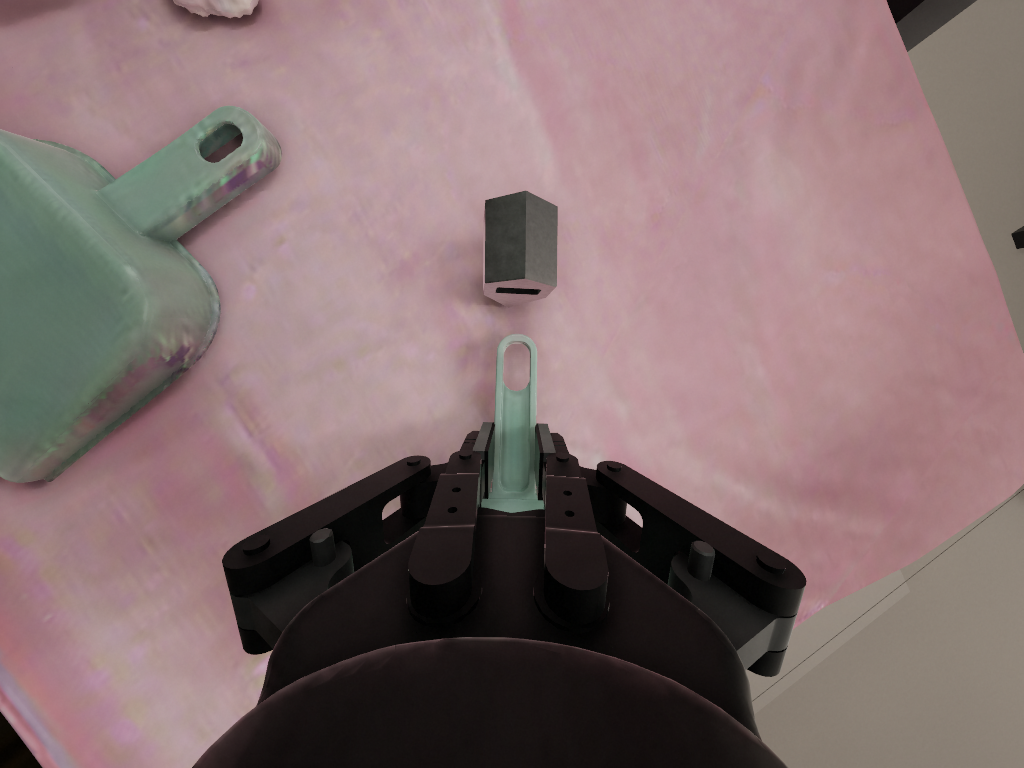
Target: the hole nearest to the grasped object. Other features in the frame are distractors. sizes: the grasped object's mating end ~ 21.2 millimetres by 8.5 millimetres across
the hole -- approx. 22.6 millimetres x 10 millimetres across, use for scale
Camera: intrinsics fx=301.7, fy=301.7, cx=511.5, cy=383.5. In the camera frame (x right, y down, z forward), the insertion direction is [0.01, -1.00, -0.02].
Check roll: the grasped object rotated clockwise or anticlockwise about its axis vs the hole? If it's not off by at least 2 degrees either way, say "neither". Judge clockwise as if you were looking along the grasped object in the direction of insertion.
anticlockwise

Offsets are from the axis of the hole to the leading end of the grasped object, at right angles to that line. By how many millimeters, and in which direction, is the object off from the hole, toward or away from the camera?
3.4 mm away from the camera

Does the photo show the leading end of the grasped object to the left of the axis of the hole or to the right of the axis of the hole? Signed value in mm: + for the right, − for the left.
-0.2

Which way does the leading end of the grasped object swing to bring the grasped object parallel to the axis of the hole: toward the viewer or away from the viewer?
toward

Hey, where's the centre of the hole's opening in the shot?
(518, 291)

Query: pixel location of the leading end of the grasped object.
(517, 334)

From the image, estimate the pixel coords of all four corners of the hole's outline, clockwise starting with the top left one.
(496, 287), (542, 289), (537, 294), (495, 292)

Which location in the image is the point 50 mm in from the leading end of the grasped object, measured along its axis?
(515, 430)

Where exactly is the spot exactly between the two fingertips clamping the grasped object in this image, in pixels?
(514, 445)

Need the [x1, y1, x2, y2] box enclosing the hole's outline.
[495, 287, 542, 294]

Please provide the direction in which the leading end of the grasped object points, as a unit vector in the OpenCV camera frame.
[0.02, -1.00, 0.02]

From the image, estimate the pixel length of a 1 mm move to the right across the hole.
2.0

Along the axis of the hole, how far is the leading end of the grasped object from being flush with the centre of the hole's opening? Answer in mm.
21.8 mm

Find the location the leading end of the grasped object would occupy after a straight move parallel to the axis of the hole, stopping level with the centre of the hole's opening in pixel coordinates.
(517, 293)

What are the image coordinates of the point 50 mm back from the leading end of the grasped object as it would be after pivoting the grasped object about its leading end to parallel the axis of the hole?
(516, 430)
